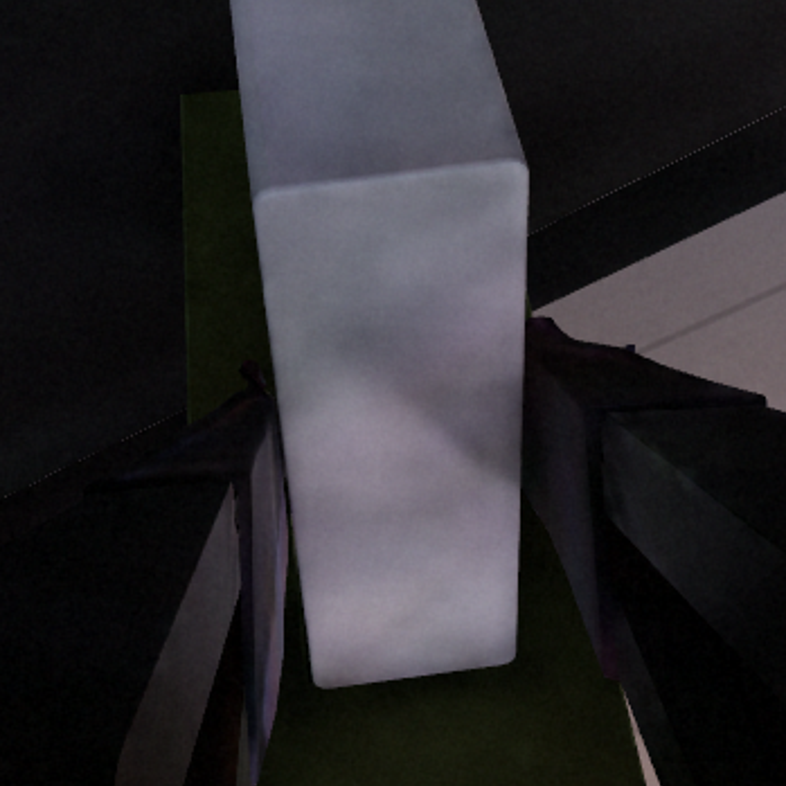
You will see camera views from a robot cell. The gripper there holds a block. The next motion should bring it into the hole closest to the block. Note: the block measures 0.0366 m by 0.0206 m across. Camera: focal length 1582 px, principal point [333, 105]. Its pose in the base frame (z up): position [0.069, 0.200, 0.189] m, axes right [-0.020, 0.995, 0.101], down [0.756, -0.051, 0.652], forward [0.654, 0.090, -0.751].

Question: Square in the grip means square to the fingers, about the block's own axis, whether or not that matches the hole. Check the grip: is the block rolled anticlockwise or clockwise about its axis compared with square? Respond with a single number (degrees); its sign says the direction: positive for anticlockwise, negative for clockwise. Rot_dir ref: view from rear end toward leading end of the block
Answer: 2
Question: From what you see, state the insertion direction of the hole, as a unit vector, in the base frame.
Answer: [1.00, 0.07, 0.00]
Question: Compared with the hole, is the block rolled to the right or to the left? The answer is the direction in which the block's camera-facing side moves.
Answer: right
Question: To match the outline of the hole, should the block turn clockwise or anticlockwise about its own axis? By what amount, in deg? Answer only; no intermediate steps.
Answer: clockwise, 2 degrees
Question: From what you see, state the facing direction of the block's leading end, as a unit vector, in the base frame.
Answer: [1.00, 0.08, 0.02]
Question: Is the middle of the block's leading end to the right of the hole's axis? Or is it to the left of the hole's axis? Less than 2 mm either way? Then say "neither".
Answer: neither
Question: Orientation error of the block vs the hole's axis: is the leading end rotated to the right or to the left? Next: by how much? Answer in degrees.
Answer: right, 1 degree
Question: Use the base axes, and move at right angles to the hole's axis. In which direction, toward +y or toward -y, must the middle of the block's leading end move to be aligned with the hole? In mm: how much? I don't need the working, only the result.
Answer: 0.0 mm
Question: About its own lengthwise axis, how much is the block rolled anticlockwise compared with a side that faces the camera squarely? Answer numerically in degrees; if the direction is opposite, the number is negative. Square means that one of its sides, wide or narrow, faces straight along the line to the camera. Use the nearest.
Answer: 5
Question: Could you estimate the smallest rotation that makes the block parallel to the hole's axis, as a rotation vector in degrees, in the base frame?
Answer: [0, 1, -1]
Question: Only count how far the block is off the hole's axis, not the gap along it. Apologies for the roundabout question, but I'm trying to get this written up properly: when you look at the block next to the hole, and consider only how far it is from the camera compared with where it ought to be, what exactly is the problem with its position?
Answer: It's too close to the camera
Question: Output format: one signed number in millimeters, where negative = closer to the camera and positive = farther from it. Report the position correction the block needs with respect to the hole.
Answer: 2.1
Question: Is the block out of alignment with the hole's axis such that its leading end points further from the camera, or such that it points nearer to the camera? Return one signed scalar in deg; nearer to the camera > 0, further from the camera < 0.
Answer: 1
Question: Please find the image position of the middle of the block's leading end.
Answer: [390, 526]
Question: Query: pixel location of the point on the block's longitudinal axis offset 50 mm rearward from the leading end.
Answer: [370, 192]
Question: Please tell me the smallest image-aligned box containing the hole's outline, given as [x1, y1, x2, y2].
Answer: [281, 374, 513, 682]
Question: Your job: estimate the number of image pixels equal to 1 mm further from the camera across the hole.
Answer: 7.7
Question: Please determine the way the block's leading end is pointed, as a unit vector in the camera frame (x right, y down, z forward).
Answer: [0.06, 0.76, 0.64]
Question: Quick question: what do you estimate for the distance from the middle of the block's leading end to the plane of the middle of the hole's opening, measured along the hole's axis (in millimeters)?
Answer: 1.0 mm
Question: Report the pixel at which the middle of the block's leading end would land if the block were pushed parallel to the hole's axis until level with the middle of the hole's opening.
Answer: [390, 531]
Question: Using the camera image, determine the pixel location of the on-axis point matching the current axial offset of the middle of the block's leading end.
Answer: [387, 510]
